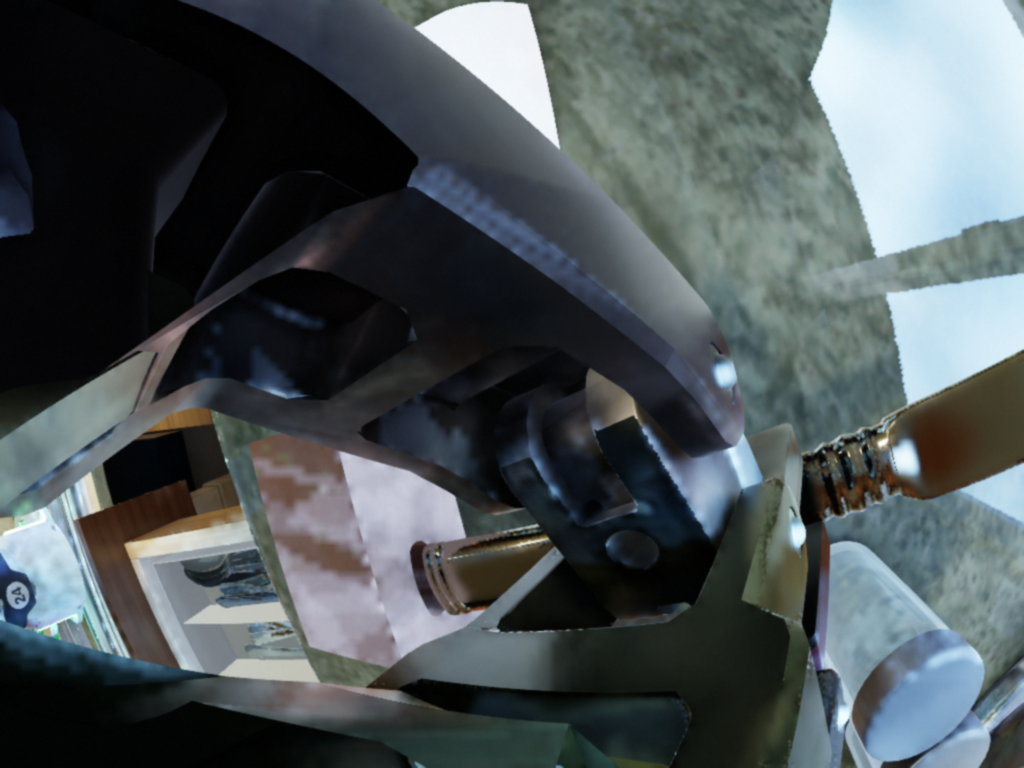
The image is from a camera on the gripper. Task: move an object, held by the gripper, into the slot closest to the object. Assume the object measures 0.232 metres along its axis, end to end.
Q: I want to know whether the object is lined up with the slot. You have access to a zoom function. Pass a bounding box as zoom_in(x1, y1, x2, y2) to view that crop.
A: zoom_in(380, 490, 550, 660)
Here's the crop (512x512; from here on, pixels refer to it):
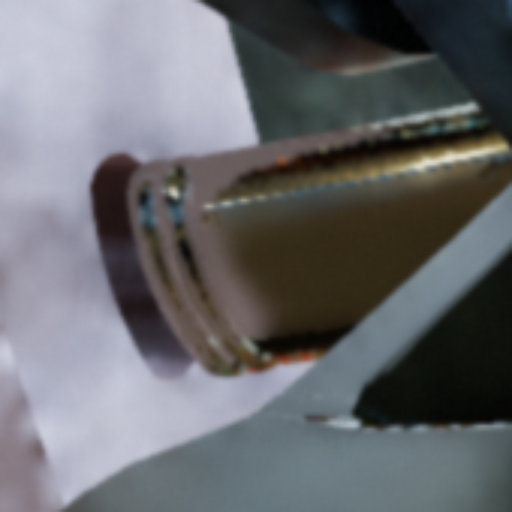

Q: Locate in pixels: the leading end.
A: (171, 273)

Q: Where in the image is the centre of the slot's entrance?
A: (146, 268)

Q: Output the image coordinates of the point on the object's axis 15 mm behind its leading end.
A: (293, 253)

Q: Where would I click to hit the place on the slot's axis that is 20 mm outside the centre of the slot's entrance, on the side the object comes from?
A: (317, 271)

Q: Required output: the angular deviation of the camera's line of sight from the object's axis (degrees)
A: 43.8°

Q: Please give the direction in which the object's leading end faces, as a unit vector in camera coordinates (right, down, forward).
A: [-0.78, 0.36, 0.52]

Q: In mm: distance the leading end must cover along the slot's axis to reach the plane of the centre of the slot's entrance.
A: 3.4 mm

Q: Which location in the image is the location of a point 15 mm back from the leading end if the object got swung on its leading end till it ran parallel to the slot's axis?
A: (301, 275)

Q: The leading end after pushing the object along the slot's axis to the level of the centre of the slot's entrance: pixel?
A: (144, 272)

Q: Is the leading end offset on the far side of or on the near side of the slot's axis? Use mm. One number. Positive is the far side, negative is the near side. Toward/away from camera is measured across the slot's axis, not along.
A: -0.3

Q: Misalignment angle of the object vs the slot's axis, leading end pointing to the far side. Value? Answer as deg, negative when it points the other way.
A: 3.1

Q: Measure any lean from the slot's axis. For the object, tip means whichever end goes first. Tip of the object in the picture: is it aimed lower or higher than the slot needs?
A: lower

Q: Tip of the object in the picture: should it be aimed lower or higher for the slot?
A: higher
